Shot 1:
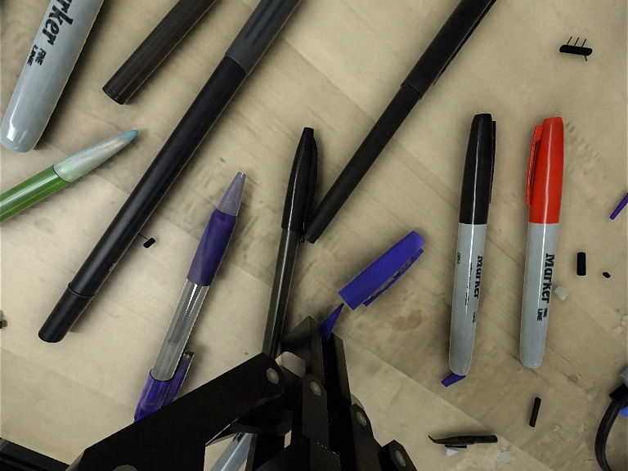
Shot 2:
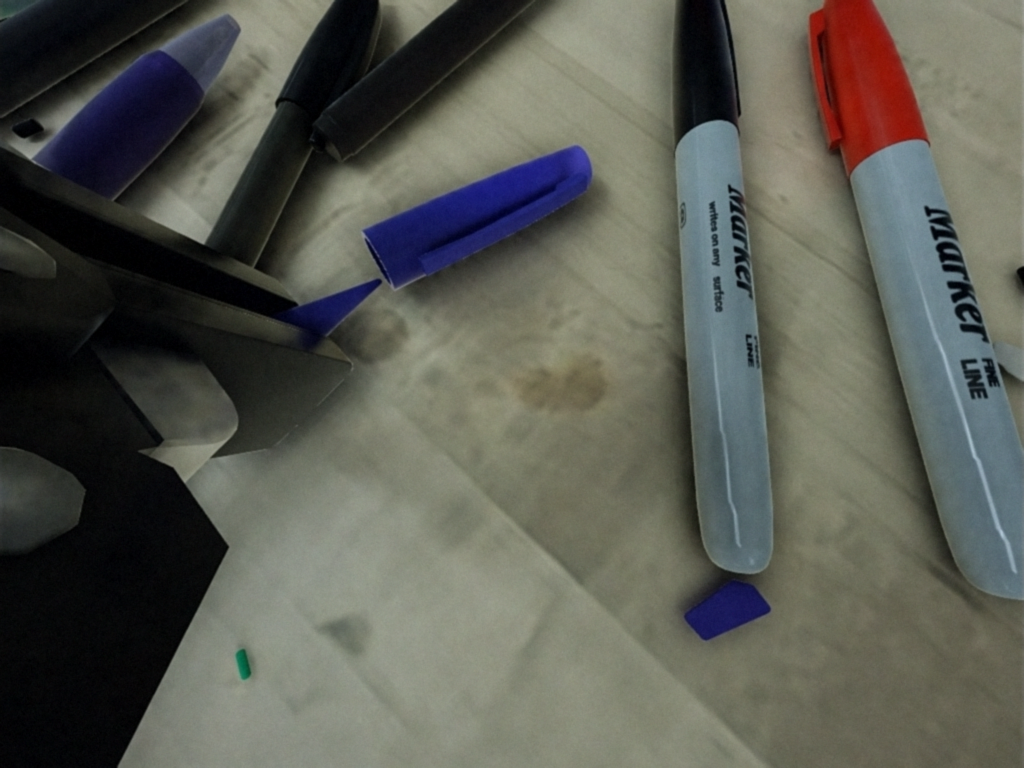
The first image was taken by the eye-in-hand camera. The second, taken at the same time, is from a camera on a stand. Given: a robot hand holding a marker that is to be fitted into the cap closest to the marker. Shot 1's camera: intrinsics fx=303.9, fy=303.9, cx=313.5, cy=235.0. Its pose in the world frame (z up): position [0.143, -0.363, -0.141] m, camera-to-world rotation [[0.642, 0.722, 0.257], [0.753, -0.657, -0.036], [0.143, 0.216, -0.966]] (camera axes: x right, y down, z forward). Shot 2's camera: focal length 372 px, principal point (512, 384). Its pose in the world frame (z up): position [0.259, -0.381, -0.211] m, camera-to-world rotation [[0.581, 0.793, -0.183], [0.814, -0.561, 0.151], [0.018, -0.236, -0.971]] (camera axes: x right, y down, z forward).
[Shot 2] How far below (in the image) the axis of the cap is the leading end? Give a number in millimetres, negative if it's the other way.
3.2
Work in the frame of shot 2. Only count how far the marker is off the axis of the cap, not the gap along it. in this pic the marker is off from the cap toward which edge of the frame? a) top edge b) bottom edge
b
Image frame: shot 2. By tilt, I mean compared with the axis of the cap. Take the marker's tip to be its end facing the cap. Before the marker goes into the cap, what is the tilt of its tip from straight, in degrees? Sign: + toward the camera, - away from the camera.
-12°
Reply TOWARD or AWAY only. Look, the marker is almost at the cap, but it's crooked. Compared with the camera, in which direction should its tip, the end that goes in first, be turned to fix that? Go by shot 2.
TOWARD
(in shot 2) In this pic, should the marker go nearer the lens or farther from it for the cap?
Nearer
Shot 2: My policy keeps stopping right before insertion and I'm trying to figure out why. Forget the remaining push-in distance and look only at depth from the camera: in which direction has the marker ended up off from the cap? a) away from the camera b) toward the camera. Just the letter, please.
a
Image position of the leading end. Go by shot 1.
(343, 303)
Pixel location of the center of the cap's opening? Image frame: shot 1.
(345, 301)
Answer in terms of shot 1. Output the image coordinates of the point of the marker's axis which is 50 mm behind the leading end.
(281, 389)
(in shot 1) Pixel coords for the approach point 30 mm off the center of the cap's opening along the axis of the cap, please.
(298, 343)
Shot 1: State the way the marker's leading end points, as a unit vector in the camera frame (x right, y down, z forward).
[0.60, -0.79, 0.13]
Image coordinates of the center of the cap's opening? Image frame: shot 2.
(378, 261)
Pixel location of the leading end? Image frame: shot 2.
(380, 280)
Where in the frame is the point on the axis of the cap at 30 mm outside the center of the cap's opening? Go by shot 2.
(215, 337)
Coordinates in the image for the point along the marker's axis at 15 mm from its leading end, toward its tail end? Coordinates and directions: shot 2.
(311, 322)
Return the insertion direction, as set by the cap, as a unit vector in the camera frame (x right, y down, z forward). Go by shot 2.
[0.83, -0.51, 0.24]
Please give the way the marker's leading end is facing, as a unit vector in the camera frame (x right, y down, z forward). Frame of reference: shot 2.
[0.69, -0.61, 0.38]
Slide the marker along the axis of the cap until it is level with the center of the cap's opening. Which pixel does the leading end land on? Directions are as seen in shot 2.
(386, 277)
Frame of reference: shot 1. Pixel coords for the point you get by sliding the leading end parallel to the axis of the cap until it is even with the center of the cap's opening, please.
(345, 301)
